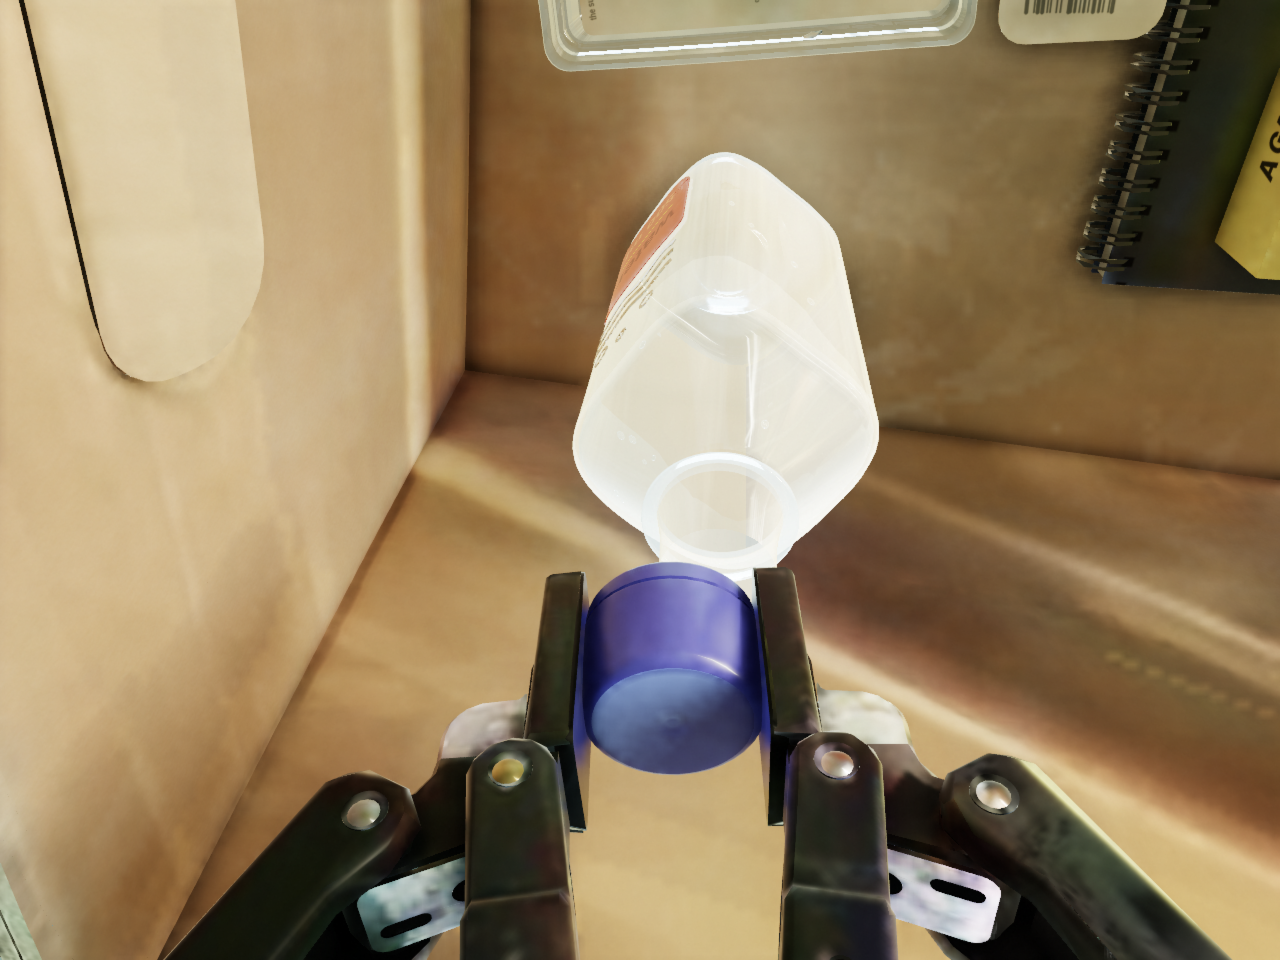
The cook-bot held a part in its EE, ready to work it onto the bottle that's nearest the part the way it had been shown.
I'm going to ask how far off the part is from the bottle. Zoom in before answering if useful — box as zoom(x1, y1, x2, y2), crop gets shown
zoom(480, 400, 870, 790)
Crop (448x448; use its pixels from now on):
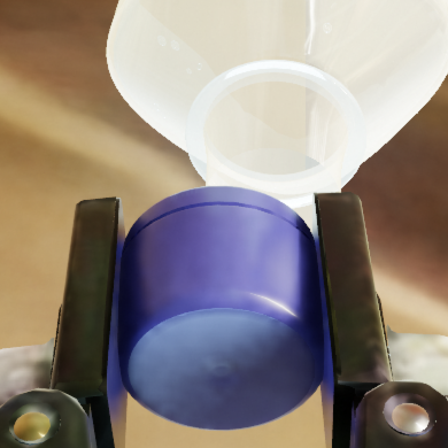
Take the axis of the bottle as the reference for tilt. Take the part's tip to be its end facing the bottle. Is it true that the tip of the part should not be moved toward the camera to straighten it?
Yes
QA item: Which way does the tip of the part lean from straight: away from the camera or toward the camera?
The tip leans 3° toward the camera.
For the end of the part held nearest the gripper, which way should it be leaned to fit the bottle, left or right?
left
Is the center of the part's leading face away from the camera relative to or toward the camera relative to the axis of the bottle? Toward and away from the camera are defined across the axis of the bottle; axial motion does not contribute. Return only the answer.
toward
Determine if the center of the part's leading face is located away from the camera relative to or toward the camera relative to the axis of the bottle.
toward
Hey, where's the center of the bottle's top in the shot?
(272, 202)
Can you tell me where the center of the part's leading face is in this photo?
(219, 255)
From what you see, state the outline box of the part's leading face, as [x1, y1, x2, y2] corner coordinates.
[122, 182, 317, 320]
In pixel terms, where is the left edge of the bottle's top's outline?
(204, 197)
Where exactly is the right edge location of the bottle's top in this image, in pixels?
(341, 207)
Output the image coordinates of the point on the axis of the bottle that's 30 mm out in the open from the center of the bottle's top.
(267, 331)
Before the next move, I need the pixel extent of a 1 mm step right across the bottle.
5.9
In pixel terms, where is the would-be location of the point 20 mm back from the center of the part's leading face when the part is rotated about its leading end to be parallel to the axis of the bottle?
(209, 355)
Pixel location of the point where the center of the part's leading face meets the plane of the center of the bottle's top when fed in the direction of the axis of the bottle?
(228, 163)
